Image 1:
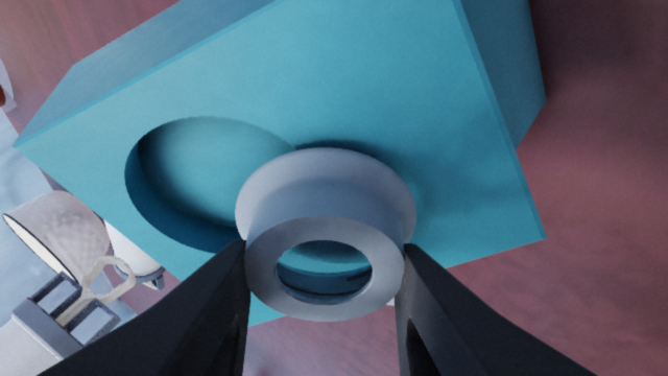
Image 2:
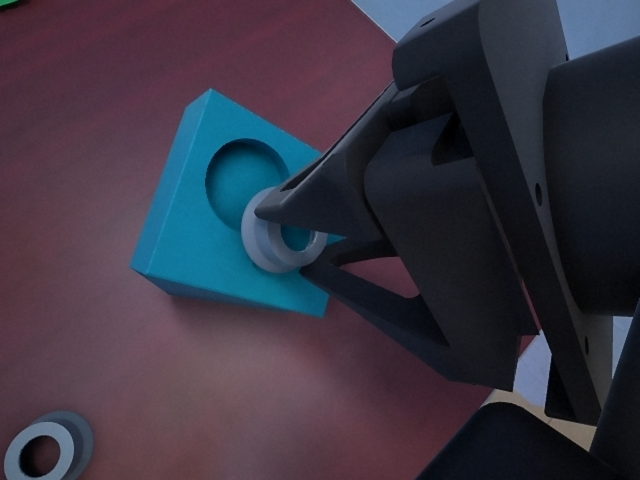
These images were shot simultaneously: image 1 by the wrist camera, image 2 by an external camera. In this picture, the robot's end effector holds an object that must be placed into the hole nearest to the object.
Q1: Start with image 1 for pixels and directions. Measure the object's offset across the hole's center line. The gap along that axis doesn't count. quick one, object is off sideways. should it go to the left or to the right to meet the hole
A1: to the left
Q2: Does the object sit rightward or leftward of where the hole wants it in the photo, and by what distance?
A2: Rightward, 22.1 mm
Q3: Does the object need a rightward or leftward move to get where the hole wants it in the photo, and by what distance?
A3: Leftward, 22.1 mm
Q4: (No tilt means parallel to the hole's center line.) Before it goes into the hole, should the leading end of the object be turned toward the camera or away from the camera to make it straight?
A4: toward
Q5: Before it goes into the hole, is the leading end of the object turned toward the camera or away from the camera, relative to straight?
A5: away
